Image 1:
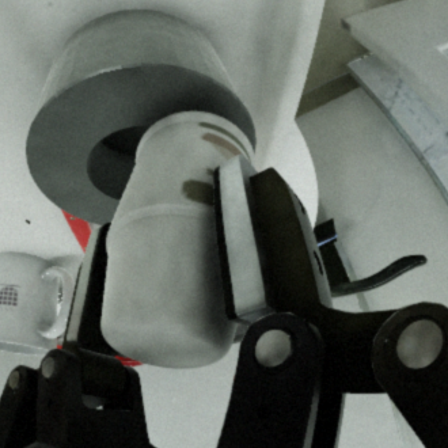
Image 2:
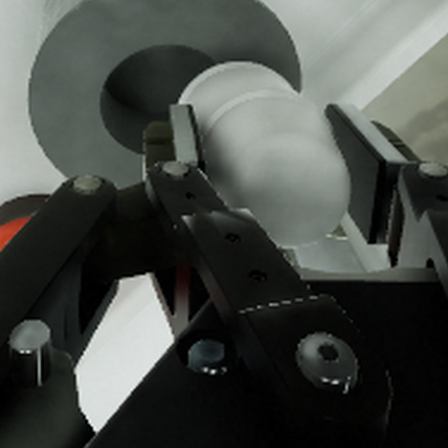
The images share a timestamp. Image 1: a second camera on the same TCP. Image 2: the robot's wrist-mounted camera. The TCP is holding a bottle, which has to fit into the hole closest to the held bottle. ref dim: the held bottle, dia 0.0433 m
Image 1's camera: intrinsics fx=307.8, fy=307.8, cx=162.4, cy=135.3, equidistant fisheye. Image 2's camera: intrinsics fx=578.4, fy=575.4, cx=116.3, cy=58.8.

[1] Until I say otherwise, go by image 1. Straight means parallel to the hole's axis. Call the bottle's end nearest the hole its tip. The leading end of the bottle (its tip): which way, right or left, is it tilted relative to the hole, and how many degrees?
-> Right, 14°
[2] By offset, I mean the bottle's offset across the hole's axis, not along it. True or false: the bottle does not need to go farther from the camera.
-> False
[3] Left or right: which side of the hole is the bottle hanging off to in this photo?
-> right
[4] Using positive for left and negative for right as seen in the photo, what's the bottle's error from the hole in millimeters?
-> -20.2 mm
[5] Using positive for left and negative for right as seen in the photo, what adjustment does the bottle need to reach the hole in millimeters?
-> +20.2 mm
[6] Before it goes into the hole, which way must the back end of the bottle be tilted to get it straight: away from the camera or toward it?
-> The back end must be tilted 15° away from the camera.
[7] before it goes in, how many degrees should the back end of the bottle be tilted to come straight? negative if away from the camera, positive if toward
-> -15°
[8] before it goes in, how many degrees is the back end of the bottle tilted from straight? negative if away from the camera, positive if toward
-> +15°
